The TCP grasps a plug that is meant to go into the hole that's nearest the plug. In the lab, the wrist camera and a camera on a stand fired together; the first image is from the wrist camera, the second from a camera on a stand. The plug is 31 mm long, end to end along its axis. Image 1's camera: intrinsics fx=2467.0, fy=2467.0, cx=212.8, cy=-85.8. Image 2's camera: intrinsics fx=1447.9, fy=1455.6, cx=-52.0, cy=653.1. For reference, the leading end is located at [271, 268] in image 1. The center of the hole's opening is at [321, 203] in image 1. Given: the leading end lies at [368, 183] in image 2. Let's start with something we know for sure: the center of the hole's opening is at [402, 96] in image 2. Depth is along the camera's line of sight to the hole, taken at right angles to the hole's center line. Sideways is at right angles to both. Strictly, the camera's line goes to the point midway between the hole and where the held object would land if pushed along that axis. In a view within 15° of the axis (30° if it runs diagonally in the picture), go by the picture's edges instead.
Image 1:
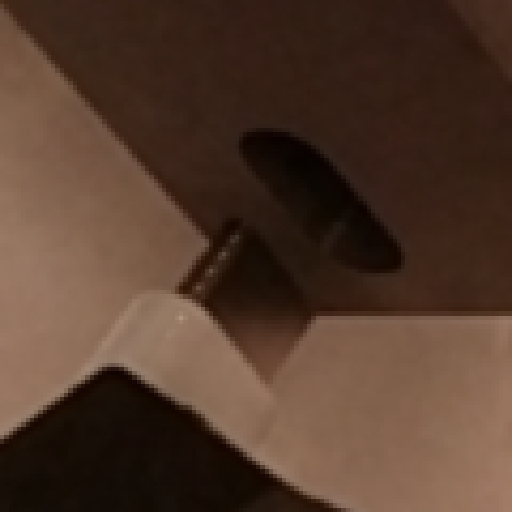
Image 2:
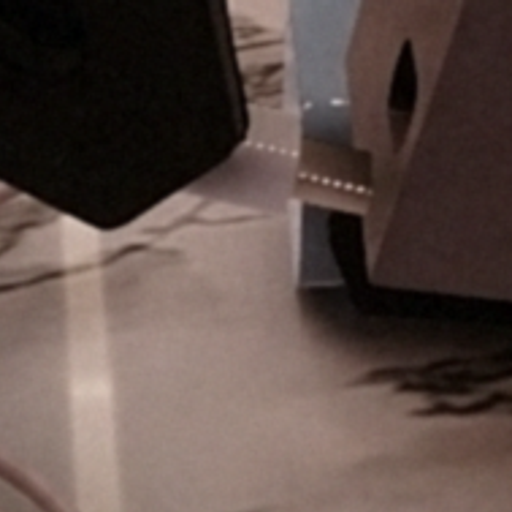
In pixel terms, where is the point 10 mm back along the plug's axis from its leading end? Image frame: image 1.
[184, 394]
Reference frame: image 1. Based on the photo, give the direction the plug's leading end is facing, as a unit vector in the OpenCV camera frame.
[0.50, -0.62, 0.61]
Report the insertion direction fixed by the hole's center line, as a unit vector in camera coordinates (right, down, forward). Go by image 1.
[0.52, -0.68, 0.52]
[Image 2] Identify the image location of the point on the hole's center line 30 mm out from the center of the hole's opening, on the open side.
[69, 59]
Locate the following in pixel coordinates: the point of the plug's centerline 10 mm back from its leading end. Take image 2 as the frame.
[261, 159]
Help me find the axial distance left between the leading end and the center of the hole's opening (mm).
1
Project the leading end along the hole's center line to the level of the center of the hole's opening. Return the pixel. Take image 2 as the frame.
[383, 185]
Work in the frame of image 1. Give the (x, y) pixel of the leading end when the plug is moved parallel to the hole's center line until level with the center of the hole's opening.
[283, 249]
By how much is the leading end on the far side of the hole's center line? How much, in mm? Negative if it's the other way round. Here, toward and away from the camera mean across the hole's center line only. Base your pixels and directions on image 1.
8
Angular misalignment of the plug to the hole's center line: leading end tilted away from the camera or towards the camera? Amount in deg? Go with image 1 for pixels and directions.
6° away
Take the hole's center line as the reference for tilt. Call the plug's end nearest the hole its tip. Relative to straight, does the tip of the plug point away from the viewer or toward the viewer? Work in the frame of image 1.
away
